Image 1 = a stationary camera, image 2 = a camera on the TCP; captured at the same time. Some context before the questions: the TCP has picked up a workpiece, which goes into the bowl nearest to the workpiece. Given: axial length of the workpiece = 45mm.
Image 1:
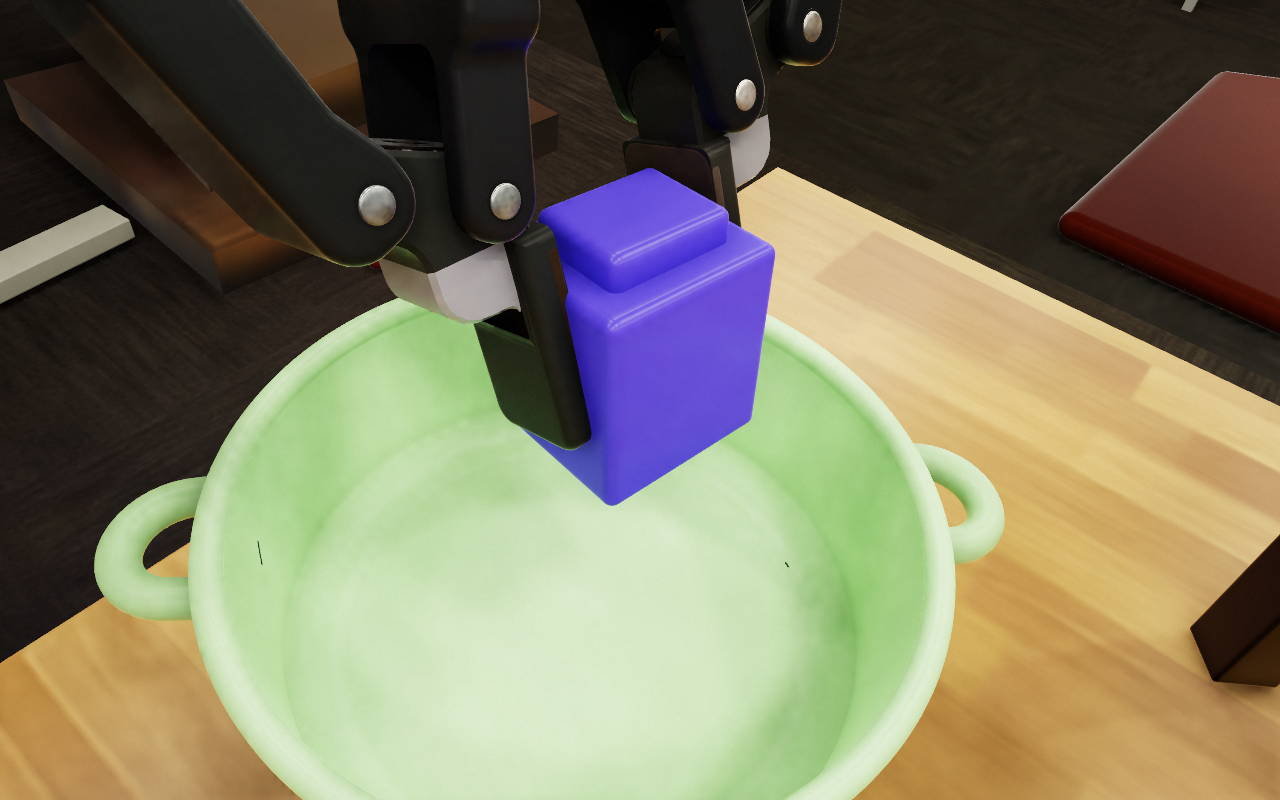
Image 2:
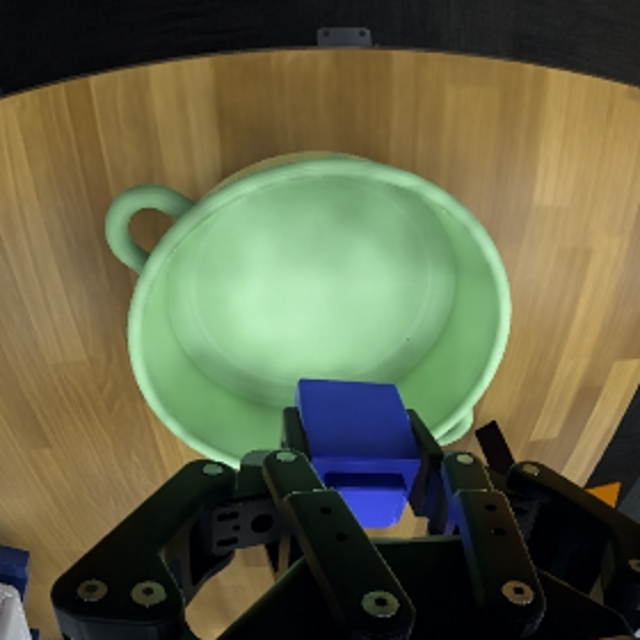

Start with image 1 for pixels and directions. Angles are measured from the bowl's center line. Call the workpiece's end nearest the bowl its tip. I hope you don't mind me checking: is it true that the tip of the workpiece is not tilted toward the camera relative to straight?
No
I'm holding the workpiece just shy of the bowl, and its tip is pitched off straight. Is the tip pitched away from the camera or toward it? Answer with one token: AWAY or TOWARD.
TOWARD
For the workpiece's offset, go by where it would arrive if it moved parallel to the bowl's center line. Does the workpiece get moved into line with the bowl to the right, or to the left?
left
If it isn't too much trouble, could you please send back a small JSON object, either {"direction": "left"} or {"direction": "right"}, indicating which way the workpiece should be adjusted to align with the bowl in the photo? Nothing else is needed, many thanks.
{"direction": "left"}
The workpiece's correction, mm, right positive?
-7.0 mm
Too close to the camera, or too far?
Too close.
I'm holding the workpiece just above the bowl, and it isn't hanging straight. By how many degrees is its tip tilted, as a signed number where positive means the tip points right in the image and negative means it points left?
4°
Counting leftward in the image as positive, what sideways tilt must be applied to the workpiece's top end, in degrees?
-4°
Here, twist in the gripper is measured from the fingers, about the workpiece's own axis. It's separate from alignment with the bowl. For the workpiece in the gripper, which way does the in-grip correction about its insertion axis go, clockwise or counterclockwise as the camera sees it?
counterclockwise
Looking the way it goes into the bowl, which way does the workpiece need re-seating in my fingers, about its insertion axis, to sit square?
Counterclockwise
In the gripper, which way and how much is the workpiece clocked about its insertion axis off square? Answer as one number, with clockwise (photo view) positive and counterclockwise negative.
3°
